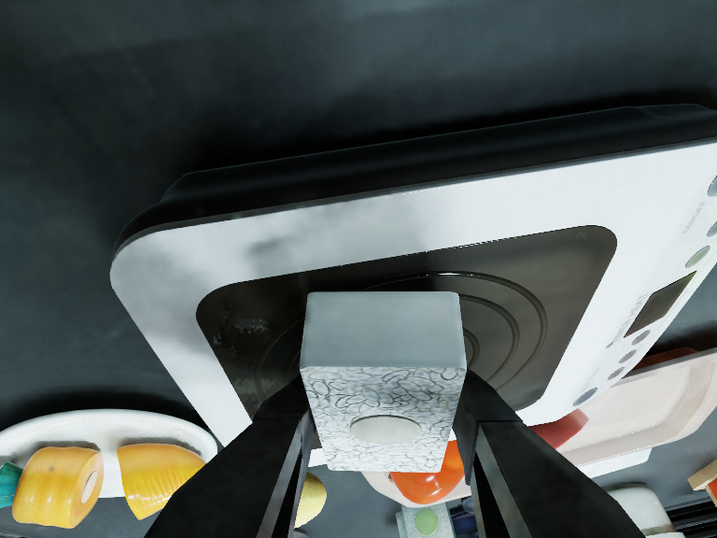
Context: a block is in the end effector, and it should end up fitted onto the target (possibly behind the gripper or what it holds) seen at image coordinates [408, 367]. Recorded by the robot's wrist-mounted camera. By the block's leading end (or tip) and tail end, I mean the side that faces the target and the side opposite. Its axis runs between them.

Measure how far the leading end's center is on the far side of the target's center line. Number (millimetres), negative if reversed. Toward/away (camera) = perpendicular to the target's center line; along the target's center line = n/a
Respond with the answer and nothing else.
-18
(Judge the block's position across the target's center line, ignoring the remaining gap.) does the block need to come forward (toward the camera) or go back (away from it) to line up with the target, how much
back, 18 mm
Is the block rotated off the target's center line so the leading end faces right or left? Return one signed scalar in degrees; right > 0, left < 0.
11
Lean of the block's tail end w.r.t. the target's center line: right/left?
left
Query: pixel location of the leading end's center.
(383, 362)
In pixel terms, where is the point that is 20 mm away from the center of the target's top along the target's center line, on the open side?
(422, 425)
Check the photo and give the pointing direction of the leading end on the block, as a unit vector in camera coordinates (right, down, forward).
[0.03, -0.77, 0.63]
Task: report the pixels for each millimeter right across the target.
3.0
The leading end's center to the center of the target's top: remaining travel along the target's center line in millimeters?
6 mm
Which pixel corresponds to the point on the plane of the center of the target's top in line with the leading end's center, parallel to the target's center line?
(379, 345)
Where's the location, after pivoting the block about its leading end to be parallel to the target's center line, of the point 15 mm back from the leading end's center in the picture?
(393, 409)
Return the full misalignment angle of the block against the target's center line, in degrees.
11
